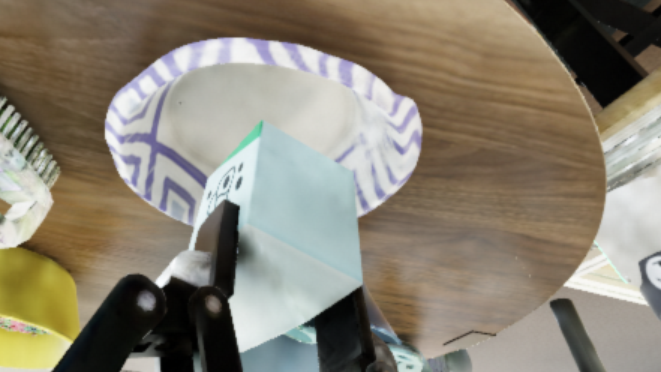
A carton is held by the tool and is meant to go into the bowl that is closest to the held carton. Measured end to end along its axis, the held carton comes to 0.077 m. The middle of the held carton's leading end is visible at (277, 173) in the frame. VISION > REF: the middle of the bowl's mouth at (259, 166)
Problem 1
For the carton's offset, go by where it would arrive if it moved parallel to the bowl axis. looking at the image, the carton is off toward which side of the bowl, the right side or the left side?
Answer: the right side

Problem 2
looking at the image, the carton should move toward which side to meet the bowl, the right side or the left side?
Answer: the left side

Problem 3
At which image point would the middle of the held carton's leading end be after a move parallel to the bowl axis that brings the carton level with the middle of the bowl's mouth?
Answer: (277, 165)

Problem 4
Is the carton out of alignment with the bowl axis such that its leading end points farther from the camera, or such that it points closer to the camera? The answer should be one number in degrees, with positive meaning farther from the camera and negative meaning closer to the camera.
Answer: 3

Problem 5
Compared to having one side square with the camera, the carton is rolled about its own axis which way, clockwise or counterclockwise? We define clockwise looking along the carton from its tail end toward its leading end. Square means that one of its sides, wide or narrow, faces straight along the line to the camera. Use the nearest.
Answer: Clockwise

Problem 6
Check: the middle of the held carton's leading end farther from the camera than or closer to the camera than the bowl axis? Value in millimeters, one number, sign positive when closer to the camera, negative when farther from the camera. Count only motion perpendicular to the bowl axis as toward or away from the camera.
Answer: 1

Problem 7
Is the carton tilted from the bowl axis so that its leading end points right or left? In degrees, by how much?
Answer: 5° right

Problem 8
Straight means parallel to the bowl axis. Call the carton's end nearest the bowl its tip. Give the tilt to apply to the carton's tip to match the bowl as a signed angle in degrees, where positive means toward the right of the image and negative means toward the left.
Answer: -5°

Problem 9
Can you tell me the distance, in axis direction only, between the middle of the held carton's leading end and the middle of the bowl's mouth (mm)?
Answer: 5

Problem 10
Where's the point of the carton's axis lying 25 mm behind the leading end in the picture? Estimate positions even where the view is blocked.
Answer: (272, 217)

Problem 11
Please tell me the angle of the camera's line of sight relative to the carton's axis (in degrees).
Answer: 49

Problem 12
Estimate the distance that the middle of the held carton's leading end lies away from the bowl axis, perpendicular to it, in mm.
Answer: 9
